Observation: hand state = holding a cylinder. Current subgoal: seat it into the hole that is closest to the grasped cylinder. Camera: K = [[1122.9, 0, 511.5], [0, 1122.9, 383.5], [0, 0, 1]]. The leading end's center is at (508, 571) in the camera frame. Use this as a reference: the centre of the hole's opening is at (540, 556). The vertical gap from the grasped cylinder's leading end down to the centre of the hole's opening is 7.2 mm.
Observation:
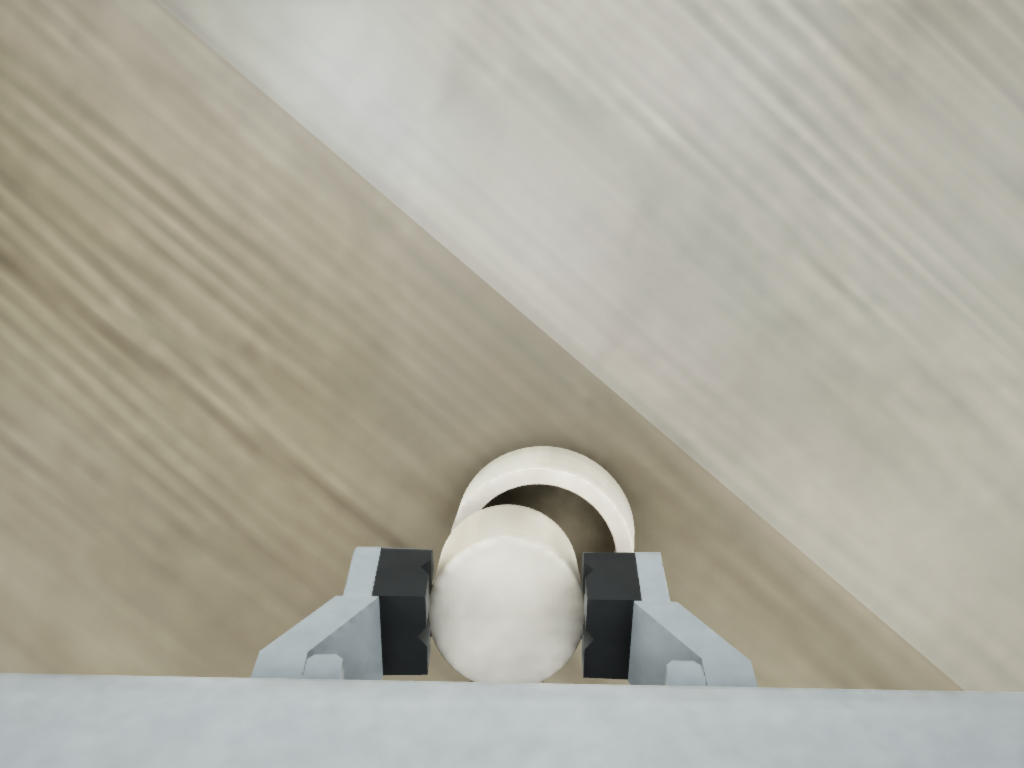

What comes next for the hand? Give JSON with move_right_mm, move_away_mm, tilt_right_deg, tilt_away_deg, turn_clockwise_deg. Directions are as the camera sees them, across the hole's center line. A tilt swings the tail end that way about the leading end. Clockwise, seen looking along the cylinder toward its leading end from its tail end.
{"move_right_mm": 6.0, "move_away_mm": -1.6, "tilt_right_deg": -4, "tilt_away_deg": 11, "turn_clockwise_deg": 0}
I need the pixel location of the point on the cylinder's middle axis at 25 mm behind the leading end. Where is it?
(507, 608)
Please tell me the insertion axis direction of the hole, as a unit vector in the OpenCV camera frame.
[0.10, -0.28, 0.95]
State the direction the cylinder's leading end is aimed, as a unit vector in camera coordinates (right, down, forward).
[0.00, -0.11, 0.99]
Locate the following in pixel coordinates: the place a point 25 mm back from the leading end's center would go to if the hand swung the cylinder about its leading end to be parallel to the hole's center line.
(493, 629)
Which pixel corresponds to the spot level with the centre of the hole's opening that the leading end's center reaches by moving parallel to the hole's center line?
(511, 557)
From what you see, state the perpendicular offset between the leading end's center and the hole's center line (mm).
6.2 mm
